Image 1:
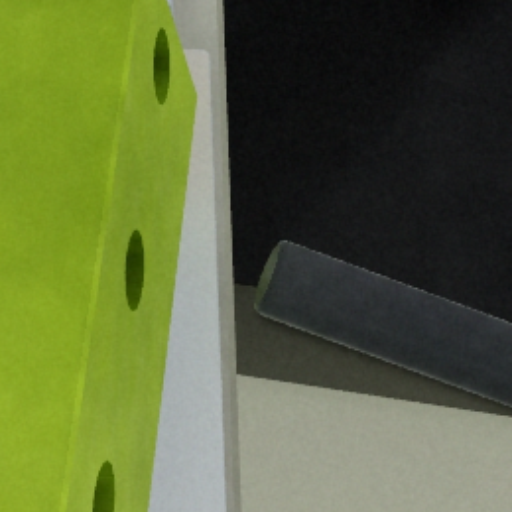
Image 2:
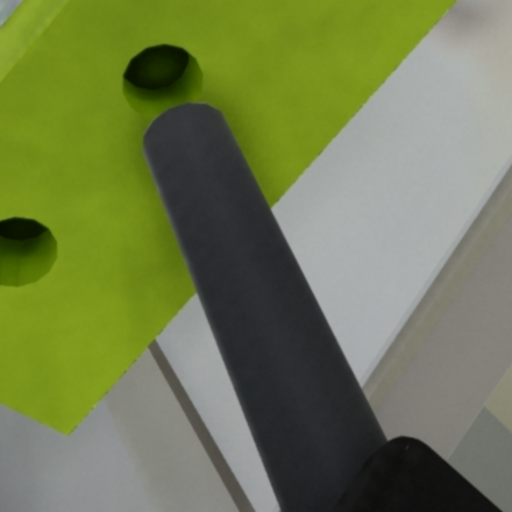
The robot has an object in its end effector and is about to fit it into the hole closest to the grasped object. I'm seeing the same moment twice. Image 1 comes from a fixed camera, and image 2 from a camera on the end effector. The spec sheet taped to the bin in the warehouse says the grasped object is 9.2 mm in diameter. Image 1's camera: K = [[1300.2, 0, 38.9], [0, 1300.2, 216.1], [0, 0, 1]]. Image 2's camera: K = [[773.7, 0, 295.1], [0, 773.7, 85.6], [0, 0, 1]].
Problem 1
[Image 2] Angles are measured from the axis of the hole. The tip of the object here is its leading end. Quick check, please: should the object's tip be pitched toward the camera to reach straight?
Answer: No
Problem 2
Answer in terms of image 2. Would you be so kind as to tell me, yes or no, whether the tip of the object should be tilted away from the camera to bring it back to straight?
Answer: Yes
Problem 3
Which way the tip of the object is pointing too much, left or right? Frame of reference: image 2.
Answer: It points too much to the left.
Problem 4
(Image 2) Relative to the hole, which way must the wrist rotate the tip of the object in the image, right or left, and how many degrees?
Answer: Right, 3 degrees
